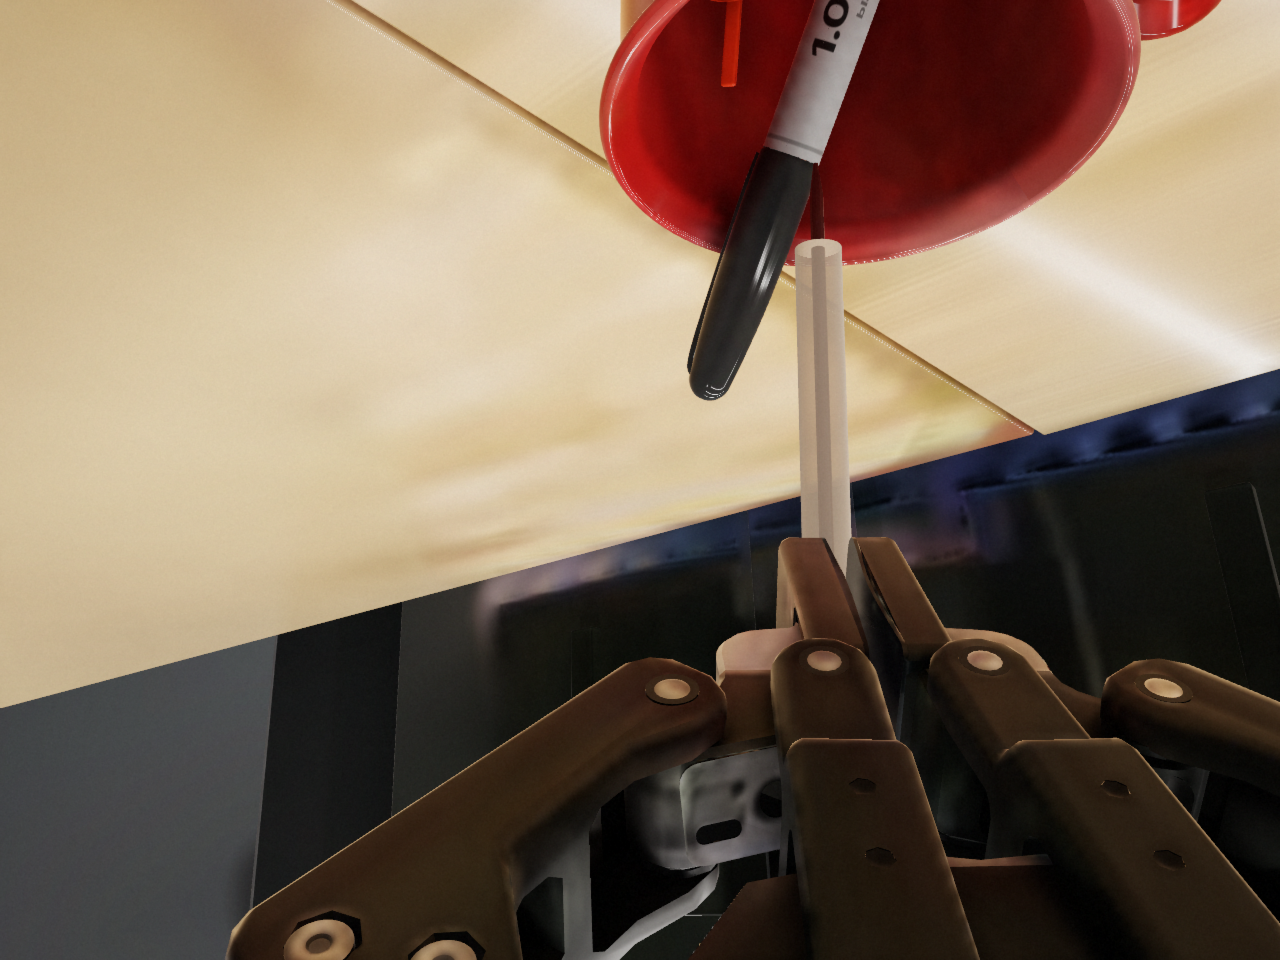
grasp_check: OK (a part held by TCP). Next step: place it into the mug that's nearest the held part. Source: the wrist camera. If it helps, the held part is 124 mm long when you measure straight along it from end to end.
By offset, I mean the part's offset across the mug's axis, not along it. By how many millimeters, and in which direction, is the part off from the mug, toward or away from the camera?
5 mm away from the camera
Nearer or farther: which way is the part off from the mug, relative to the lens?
Farther
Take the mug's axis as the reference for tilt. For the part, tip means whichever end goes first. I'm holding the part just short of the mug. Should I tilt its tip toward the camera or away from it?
Away from the camera.
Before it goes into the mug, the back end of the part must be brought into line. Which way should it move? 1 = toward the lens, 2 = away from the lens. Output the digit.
1
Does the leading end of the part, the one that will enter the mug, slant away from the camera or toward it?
toward
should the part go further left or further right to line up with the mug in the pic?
further right
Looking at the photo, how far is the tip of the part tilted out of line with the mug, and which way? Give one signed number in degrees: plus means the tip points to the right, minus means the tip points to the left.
2.8°
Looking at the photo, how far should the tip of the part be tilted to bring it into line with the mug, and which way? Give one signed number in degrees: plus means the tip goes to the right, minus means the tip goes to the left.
-2.8°
